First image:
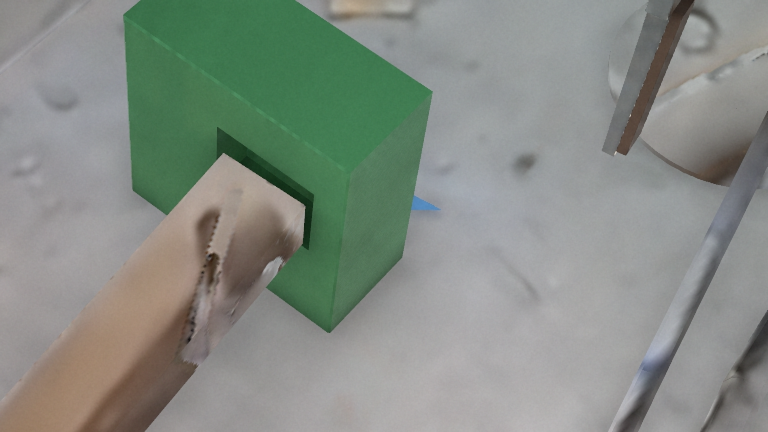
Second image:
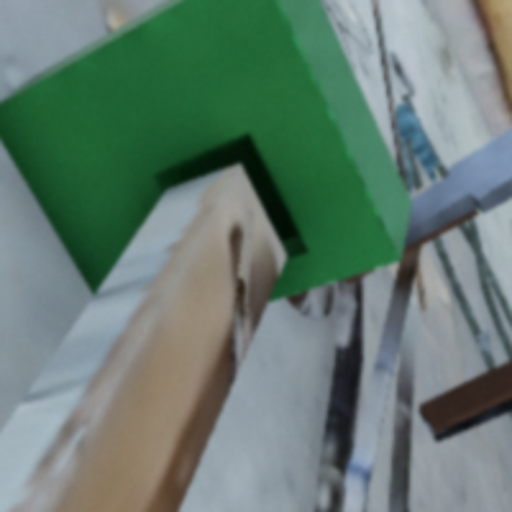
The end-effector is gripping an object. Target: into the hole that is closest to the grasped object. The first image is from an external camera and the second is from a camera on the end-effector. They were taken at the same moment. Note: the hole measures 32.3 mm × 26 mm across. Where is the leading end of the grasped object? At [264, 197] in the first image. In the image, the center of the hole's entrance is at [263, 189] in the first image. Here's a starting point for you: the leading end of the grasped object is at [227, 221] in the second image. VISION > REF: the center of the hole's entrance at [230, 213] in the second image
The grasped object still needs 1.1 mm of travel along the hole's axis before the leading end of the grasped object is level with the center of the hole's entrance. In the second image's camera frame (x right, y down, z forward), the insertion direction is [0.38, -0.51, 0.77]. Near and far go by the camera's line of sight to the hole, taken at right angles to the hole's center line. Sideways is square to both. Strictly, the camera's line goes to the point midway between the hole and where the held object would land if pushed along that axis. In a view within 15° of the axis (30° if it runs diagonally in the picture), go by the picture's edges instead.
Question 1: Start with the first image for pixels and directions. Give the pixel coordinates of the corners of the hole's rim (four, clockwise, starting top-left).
[217, 126], [314, 194], [308, 250], [215, 184]

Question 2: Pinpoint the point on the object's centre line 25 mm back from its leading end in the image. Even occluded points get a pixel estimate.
[203, 263]

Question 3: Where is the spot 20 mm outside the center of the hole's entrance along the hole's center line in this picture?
[212, 237]

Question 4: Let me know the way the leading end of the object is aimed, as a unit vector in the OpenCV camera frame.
[0.59, -0.68, 0.43]

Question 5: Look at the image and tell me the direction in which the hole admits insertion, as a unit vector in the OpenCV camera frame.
[0.61, -0.62, 0.49]

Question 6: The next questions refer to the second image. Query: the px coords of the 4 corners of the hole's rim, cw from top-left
[152, 175], [248, 132], [309, 252], [213, 284]

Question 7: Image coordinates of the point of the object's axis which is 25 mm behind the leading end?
[193, 276]

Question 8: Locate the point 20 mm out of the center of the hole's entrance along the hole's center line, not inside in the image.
[208, 250]

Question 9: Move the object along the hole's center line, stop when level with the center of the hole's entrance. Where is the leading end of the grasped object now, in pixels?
[228, 219]

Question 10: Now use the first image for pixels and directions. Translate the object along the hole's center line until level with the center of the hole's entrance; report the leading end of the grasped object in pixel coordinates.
[267, 194]

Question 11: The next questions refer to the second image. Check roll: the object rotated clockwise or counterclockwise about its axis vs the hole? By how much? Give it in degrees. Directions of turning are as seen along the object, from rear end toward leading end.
2° clockwise

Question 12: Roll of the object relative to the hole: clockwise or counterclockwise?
Clockwise

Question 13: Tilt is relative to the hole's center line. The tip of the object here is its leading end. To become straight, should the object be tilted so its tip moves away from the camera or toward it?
It should be tilted so its tip moves away from the camera.

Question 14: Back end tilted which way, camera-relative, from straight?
Away from the camera.

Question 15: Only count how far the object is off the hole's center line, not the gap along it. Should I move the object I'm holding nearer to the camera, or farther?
I should move it nearer.

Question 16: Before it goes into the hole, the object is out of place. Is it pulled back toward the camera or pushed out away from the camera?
Pushed out

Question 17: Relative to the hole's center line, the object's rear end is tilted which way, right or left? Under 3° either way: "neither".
neither
